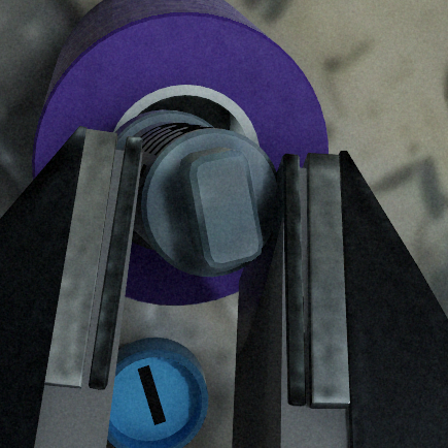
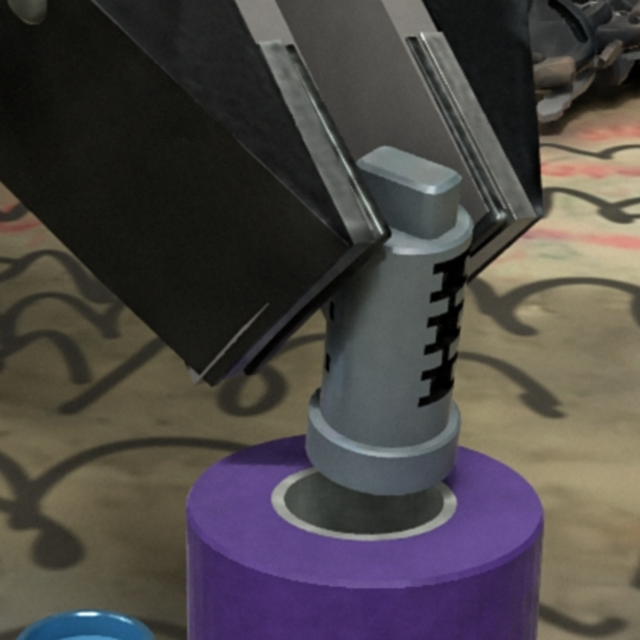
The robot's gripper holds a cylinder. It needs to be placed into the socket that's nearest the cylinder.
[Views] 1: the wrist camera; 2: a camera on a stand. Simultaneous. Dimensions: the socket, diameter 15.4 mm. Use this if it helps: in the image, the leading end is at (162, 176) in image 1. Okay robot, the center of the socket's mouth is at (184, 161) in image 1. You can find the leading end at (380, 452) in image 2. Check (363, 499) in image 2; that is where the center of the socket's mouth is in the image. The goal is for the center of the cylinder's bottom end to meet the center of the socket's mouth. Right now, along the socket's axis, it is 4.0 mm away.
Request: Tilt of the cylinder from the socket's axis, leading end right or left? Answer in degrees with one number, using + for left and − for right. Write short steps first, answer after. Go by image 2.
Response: Leading end at (380, 452)
30 mm back along its center line: (408, 176)
If it were straight, that would be at (388, 149)
The difference has a component of 19.7 px right
At about 11.24 px/mm, that's 19.7 / 11.24 = 1.8 mm
Its back end leans asin(1.8 / 30) = 3° that way, so its leading end points left
=> 3
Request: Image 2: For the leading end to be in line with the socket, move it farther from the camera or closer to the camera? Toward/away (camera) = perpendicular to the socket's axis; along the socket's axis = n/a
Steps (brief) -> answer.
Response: Image 2: leading end at (380, 452), socket at (363, 499)
Image 1: leading end at (162, 176), socket at (184, 161)
Let g be the gap along the axis, d the offset away from image 2's camera, and s the offset to the right in image 2
s ≈ 1.5 mm
In image 2 it looks 4.6 mm out along the axis: 0.91 g + 0.42 d = 4.6
In image 1 it looks -2.8 mm across the axis (right is positive): -0.9 d - 0.44 s = -2.8
Solving: g = 4.0 mm, d = 2.4 mm
=> Closer
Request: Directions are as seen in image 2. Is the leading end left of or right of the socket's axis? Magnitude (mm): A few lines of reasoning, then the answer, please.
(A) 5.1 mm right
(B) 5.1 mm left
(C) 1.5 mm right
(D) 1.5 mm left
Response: Leading end at (380, 452), socket at (363, 499)
Gap along the axis ≈ 4.0 mm
Pushed straight in, it lands at (379, 489)
Its miss has a component of 15.5 px right
Scale that way ≈ 10.34 px/mm
Offset = 15.5 / 10.34 = 1.5 mm
=> C
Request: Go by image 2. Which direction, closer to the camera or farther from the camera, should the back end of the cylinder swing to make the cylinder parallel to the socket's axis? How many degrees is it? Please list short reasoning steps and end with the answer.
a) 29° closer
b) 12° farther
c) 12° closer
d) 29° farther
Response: If it were straight, the cylinder would be seen about 66° from end-on
It's seen about 54° from end-on
Its back end leans 66 - 54 = 12° closer to the camera, so its leading end points farther from the camera
=> b
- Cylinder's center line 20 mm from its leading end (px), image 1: (199, 195)
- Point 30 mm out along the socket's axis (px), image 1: (211, 255)
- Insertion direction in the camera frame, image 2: [0.01, 0.93, 0.36]
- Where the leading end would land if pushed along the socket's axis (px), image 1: (160, 166)
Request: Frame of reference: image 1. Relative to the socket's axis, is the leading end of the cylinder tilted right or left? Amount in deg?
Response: 9° left
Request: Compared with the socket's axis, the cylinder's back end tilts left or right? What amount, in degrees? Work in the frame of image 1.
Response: 9° right
